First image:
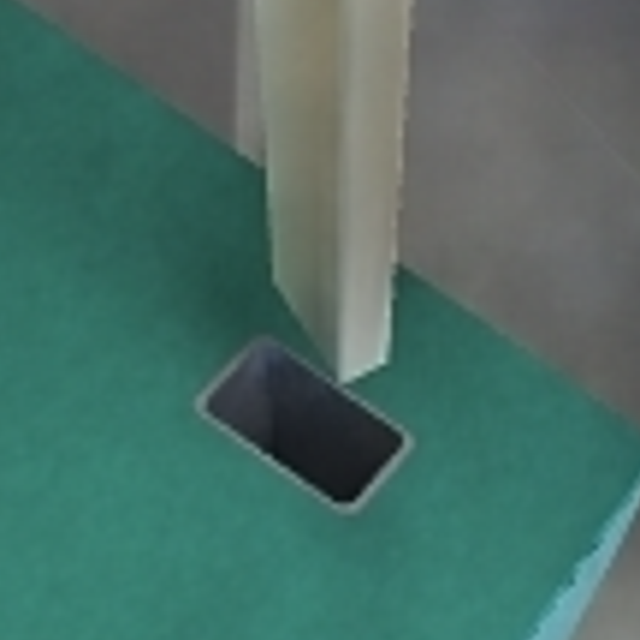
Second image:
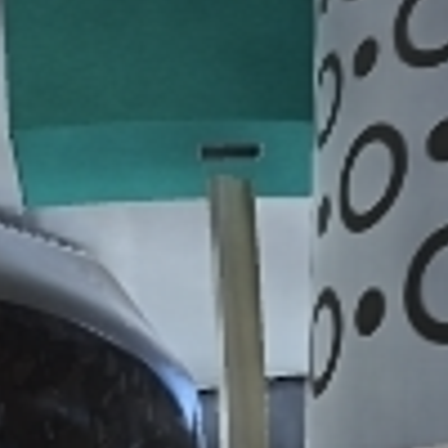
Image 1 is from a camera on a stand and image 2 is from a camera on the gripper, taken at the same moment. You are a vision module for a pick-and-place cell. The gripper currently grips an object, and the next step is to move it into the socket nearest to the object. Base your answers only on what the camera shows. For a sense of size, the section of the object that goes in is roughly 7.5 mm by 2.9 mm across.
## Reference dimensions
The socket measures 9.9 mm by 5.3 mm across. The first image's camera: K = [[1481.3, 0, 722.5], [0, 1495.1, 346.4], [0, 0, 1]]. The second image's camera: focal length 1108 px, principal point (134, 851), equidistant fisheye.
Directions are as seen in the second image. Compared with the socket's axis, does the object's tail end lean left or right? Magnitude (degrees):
Left, 1 degree

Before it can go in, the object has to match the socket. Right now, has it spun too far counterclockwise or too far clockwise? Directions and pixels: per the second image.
clockwise

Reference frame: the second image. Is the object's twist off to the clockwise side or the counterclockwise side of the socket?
clockwise

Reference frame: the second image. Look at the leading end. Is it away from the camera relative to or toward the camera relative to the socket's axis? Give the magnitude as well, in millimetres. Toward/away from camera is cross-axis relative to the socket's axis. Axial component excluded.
Toward, 3.1 mm

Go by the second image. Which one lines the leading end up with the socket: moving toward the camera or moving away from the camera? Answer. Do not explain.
Away

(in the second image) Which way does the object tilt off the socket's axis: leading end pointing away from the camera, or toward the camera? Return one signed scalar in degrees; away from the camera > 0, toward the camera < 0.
+1
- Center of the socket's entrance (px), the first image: (305, 423)
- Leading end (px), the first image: (330, 317)
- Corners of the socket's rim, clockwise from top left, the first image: (265, 338), (408, 438), (347, 511), (199, 407)
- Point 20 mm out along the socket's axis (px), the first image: (303, 232)
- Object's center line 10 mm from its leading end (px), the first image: (331, 208)
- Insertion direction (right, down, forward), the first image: [-0.24, 0.45, 0.86]
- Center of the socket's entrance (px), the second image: (230, 152)
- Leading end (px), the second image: (230, 180)
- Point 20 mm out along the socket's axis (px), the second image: (240, 259)
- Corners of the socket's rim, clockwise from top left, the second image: (201, 146), (261, 145), (257, 158), (199, 159)
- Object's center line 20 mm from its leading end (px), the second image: (237, 291)
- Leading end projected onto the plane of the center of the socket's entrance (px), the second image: (227, 144)
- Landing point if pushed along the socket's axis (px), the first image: (328, 376)

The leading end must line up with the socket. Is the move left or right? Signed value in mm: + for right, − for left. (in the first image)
-1.2

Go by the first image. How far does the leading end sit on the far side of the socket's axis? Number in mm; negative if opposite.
+2.8
